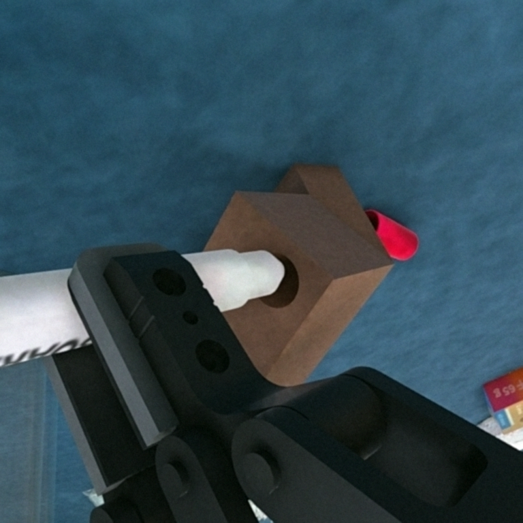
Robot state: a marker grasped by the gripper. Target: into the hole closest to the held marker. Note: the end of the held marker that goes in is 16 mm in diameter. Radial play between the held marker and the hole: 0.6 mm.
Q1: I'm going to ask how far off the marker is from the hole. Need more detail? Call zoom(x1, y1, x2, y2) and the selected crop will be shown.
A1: zoom(150, 210, 310, 370)
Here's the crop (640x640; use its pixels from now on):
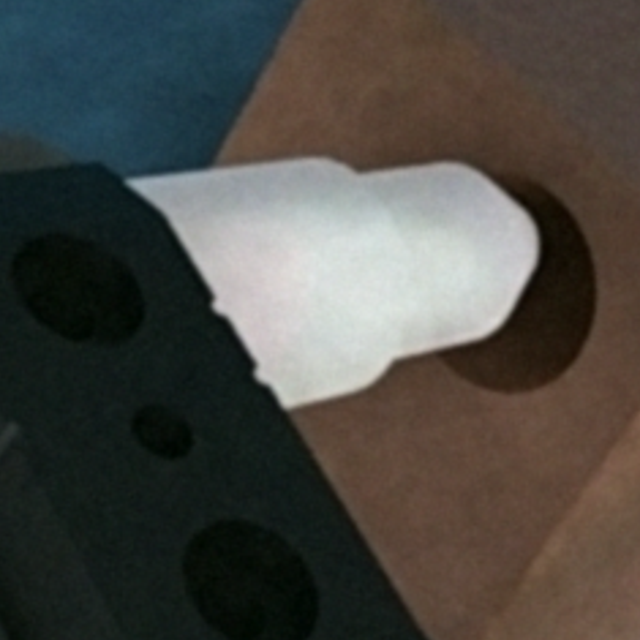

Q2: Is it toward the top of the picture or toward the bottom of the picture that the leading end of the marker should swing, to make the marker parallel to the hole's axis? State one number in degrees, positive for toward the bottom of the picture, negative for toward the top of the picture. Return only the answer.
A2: 0

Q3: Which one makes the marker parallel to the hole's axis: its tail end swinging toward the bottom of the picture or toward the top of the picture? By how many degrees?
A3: 0°

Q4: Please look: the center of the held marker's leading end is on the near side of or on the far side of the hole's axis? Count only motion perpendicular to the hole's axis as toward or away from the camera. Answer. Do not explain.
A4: Near side

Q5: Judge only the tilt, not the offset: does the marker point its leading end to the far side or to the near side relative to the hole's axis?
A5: Near side
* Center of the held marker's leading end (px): (507, 242)
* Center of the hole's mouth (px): (500, 282)
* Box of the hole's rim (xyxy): [410, 170, 596, 394]
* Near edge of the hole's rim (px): (595, 264)
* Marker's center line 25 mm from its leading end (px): (258, 289)
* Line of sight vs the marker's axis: 41°
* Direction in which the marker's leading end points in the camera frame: [0.67, -0.11, 0.73]
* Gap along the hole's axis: 2 mm
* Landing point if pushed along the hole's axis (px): (522, 239)
